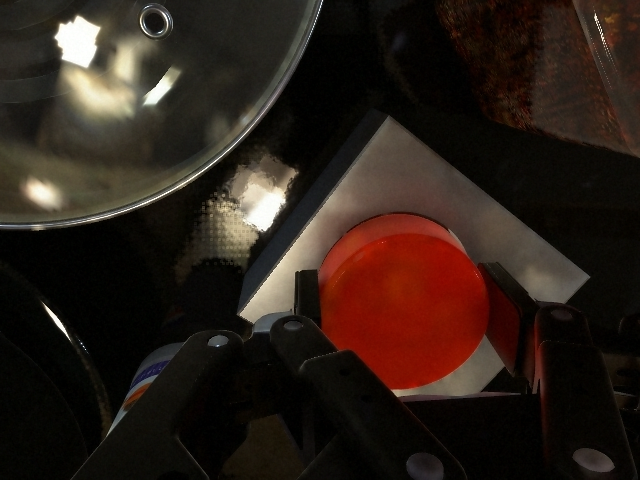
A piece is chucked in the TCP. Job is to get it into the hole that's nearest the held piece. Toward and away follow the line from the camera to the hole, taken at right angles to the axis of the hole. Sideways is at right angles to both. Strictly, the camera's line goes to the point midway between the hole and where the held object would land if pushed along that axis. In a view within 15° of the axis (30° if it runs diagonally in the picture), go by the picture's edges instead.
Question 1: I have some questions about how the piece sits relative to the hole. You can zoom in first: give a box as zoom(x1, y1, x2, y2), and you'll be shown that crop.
zoom(230, 180, 500, 450)
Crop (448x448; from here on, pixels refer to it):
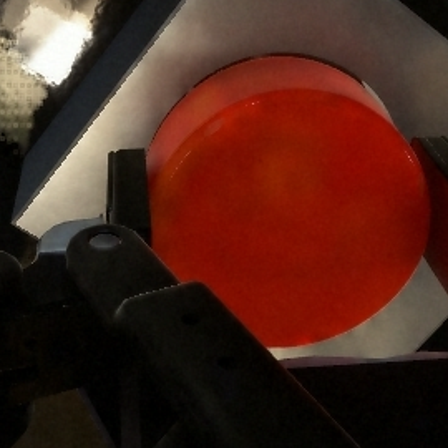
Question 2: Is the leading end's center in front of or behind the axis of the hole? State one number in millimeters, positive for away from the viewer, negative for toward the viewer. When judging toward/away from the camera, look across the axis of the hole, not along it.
-0.6
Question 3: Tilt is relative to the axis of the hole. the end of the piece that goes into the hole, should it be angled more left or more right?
left
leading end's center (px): [269, 181]
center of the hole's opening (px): [271, 178]
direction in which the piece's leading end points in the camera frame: [-0.03, -0.32, 0.95]
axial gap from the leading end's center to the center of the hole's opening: 1.8 mm
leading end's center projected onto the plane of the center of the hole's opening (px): [268, 177]
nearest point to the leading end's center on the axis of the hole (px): [272, 182]
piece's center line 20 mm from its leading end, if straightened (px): [290, 223]
